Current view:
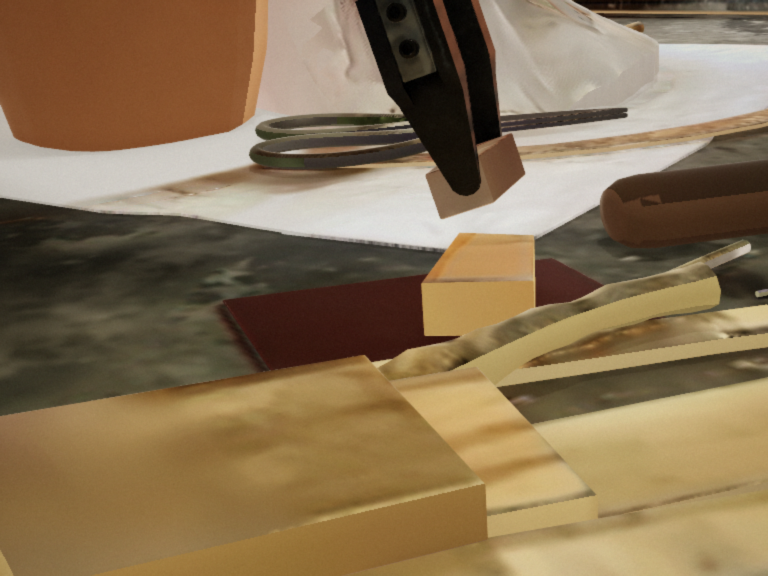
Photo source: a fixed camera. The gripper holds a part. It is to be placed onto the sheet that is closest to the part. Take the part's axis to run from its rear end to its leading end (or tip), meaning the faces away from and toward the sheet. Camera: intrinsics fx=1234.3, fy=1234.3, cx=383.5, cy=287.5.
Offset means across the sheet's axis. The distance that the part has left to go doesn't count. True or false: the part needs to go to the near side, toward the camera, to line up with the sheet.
False
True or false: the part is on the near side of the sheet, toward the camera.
True
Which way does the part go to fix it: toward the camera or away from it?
Away from the camera, 3 mm.
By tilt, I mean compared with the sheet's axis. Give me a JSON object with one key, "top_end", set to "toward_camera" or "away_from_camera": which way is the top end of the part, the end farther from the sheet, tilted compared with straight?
{"top_end": "away_from_camera"}
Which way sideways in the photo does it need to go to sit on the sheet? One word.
left
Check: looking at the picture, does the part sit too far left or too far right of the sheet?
Too far right
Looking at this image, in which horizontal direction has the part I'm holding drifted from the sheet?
To the right.
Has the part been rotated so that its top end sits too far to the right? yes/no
no
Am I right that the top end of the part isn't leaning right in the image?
Yes
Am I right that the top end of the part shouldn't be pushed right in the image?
No
